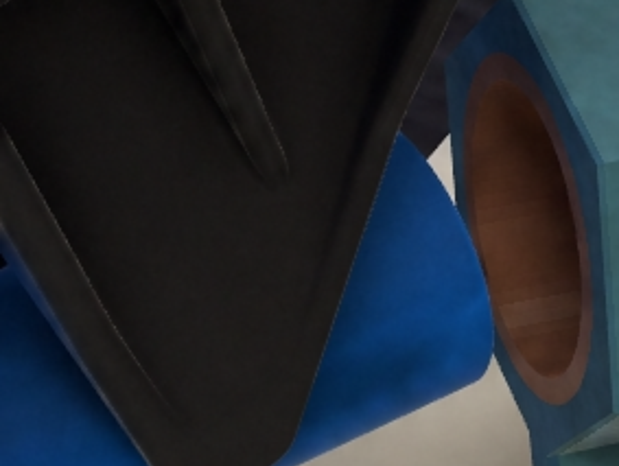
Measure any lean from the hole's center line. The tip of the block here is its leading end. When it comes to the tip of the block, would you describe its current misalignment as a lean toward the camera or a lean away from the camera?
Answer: Away
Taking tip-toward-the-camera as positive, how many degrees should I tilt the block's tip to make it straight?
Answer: 5 degrees
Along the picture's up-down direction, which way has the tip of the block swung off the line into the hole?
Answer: Upward
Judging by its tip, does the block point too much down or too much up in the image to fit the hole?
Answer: up
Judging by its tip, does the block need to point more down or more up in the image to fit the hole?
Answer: down
